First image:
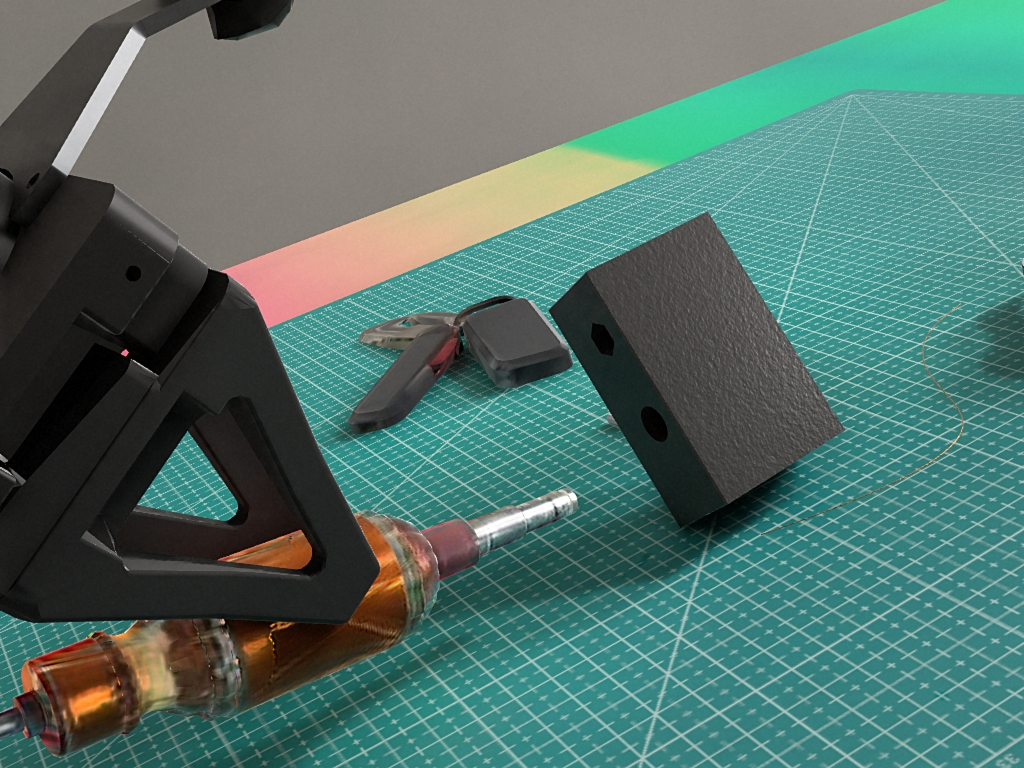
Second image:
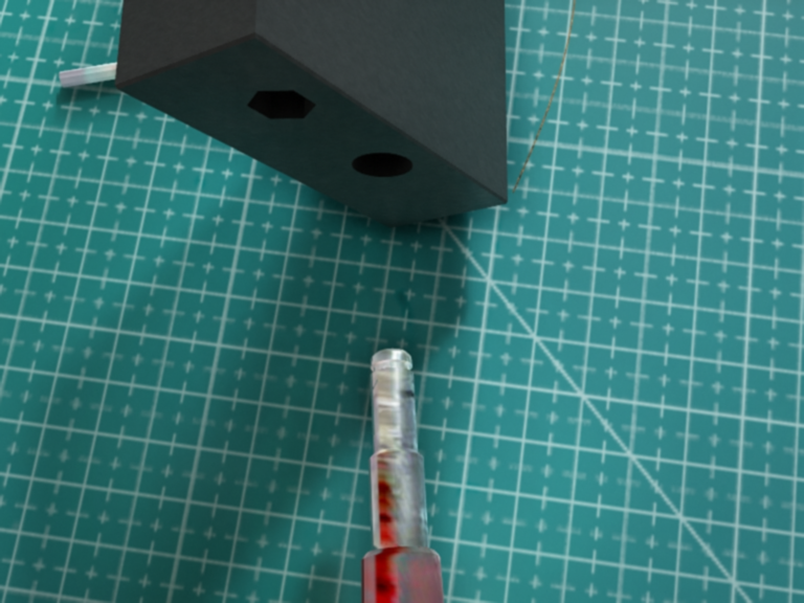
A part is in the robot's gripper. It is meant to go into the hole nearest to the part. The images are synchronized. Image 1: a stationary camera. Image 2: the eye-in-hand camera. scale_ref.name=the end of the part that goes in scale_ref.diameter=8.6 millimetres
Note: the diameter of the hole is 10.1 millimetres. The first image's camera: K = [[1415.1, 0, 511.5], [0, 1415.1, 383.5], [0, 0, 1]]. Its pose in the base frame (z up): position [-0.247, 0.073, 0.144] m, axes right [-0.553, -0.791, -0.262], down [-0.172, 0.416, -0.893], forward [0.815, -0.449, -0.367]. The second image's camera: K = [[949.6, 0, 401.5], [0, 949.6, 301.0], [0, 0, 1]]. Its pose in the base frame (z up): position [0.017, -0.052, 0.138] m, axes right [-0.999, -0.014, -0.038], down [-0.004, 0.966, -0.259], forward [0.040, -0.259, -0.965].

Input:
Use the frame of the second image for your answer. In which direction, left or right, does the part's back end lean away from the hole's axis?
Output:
Right

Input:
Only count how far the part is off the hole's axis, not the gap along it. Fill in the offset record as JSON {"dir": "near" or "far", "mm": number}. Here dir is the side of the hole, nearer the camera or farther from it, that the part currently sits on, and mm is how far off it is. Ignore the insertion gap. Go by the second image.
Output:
{"dir": "far", "mm": 5.8}

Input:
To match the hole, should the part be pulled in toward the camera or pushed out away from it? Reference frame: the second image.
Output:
Pulled in

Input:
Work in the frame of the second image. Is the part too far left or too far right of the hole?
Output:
right

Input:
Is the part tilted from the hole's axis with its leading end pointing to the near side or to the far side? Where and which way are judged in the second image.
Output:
Far side
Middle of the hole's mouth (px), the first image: [654, 424]
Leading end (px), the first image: [571, 500]
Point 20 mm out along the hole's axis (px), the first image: [594, 458]
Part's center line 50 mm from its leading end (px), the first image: [403, 566]
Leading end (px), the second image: [391, 354]
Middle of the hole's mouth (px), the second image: [382, 165]
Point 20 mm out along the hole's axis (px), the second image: [379, 281]
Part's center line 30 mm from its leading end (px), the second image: [399, 539]
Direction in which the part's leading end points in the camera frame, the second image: [-0.05, -0.90, 0.43]
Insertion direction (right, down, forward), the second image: [0.01, -0.97, 0.26]
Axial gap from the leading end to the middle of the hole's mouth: 30.8 mm
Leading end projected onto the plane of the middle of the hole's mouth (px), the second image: [394, 178]
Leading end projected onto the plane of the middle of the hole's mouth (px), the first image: [663, 445]

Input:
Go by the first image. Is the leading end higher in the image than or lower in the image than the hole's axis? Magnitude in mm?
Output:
Lower, 6.0 mm

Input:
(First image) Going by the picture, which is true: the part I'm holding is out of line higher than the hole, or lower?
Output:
lower
